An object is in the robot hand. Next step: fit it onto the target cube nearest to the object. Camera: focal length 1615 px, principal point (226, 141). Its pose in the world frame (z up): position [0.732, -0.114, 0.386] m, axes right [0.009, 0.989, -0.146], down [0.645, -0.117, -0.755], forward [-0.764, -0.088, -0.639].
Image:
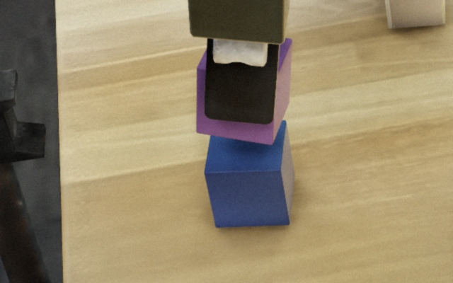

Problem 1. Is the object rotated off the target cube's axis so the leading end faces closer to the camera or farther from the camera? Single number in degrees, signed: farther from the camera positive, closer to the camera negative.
-4
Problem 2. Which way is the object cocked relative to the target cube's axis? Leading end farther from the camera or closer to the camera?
closer
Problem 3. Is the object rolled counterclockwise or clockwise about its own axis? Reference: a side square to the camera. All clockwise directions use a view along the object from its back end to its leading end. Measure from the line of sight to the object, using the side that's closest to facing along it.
clockwise
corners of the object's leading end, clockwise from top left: (215, 91), (289, 103), (272, 146), (195, 133)
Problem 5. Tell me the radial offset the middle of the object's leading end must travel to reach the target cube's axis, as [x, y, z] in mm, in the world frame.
[0.1, -0.9, 0.0]
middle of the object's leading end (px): (243, 118)
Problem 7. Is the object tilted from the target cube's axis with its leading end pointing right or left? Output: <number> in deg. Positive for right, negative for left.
-10
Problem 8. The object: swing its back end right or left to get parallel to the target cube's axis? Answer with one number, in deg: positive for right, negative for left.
-10
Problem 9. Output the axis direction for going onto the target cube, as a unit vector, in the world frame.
[0.00, 0.00, -1.00]
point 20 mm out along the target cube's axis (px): (236, 99)
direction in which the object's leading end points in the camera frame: [-0.02, 0.82, 0.58]
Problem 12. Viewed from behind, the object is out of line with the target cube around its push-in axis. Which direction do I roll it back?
Counterclockwise
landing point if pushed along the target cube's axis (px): (248, 145)
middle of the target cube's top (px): (245, 145)
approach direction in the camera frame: [0.15, 0.76, 0.64]
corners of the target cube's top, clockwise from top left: (211, 122), (286, 118), (280, 169), (203, 172)
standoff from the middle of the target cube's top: 11.6 mm
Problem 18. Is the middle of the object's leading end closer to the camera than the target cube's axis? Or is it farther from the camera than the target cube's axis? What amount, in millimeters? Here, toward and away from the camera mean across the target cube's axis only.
0.0 mm
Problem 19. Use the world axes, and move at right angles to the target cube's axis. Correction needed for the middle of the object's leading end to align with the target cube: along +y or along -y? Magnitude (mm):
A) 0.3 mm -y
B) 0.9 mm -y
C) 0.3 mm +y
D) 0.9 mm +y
B
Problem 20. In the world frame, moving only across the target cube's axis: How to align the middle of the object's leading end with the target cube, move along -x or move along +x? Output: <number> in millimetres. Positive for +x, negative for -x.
0.1
